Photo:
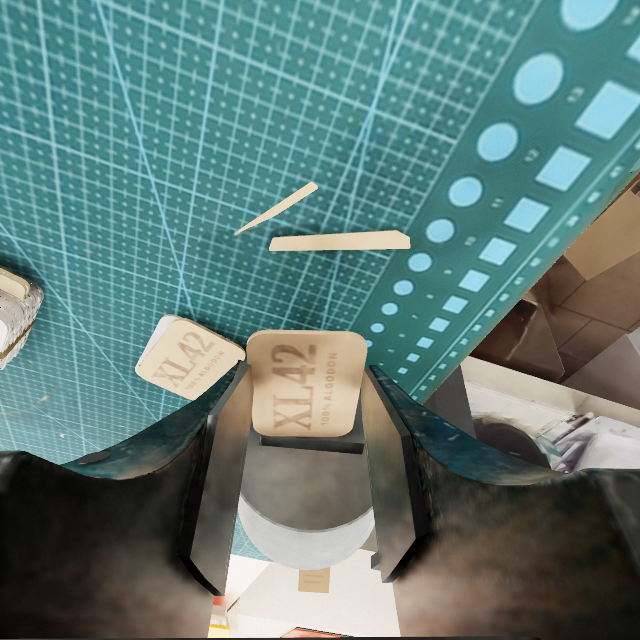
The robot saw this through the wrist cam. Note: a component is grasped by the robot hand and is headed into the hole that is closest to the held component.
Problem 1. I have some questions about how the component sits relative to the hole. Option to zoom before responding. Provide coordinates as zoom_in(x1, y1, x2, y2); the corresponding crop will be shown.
zoom_in(230, 290, 460, 520)
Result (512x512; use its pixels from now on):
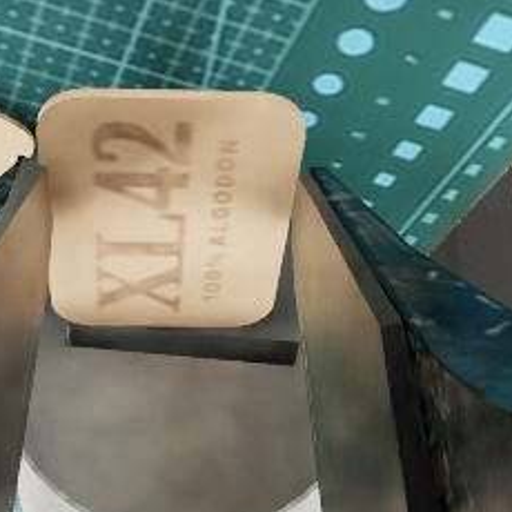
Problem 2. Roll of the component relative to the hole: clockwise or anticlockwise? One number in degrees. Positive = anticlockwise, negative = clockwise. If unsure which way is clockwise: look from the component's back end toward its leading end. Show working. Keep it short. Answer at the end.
Across its leading end, its midline runs from [70, 321] to [252, 322]
Matched to the hole, that would run from [71, 313] to [252, 330]
So it's rolled about 5° anticlockwise
Final answer: 5
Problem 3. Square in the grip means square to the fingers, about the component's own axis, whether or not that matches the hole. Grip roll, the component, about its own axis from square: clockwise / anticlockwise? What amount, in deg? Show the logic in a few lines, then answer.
Across its leading end, its midline runs from [70, 321] to [252, 322]
Square in the fingers, that would run from [70, 320] to [252, 323]
So it's rolled about 1° anticlockwise
Final answer: Anticlockwise, 1°
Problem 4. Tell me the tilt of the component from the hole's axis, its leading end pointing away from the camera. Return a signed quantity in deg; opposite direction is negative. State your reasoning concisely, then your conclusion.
If it were straight, the component would be seen about 31° from end-on
It's seen about 32° from end-on
Its back end leans 32 - 31 = 1° further from the camera, so its leading end points nearer to the camera
Final answer: -1
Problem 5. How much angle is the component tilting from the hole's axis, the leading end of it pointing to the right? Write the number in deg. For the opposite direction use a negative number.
0
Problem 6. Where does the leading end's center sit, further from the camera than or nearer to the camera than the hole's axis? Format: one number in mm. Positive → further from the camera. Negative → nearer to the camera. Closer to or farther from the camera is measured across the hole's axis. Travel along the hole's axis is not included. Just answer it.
3.5
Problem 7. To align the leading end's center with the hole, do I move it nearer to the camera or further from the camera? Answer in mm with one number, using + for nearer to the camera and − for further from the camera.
3.5
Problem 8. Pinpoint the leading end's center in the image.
[162, 322]
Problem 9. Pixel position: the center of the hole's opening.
[183, 343]
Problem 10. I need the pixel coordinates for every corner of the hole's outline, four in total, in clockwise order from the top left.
[68, 321], [299, 341], [300, 366], [64, 345]
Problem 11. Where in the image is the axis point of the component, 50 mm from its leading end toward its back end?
[171, 137]
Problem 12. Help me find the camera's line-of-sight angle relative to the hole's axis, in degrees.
29°
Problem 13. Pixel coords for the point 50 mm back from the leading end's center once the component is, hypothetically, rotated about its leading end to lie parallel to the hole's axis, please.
[169, 144]
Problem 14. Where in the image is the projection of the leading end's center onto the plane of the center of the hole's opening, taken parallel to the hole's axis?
[162, 325]
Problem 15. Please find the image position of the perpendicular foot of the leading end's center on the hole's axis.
[183, 340]
